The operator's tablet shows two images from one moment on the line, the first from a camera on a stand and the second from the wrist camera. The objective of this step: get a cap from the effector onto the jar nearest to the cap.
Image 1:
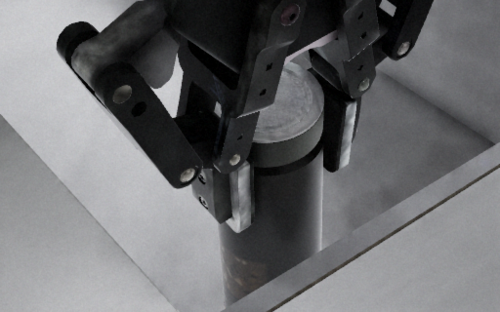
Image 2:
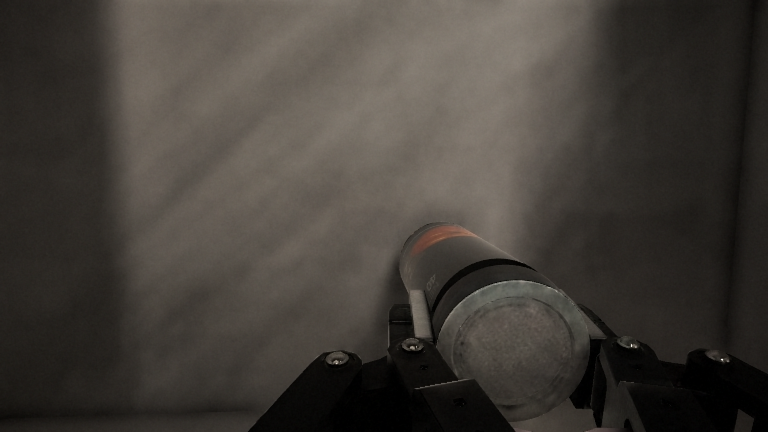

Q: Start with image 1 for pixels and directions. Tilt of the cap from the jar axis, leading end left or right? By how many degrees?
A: left, 1.1°

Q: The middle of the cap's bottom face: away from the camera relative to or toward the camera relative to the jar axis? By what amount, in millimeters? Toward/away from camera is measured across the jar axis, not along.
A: toward, 0.2 mm

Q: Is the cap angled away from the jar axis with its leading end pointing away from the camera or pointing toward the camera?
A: away

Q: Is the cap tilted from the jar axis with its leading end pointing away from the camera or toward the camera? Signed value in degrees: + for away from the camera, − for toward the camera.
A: +7.2
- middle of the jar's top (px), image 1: (266, 137)
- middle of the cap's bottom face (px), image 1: (264, 123)
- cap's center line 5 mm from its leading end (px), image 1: (264, 113)
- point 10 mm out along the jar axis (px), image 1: (265, 115)
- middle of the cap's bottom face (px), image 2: (501, 332)
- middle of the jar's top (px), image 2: (495, 324)
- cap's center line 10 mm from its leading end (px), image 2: (510, 349)
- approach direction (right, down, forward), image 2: [-0.07, -0.11, 0.99]
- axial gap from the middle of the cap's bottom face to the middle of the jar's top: 6.5 mm
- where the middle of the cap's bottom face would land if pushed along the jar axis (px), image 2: (494, 324)
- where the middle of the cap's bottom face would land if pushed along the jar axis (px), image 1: (265, 138)
